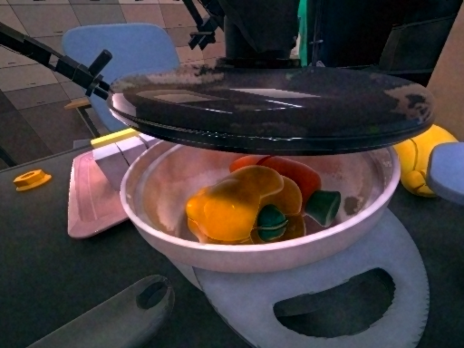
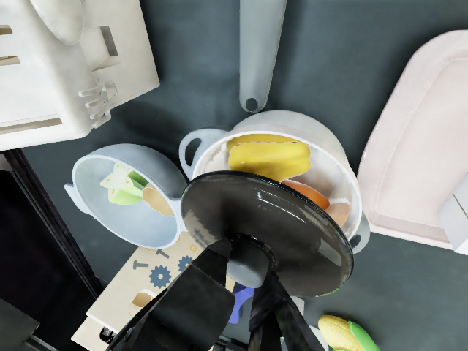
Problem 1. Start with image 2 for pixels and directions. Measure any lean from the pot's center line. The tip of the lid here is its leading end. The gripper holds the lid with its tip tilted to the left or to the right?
The tip is tilted to the right.

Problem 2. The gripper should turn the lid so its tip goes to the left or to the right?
So the tip goes to the left.

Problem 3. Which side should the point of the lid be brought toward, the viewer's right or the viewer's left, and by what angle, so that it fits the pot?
The viewer's left, 6°

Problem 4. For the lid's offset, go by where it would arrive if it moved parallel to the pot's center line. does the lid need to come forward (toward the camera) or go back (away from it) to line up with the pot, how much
forward, 9 mm

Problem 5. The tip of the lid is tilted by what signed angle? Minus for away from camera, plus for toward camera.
+8°
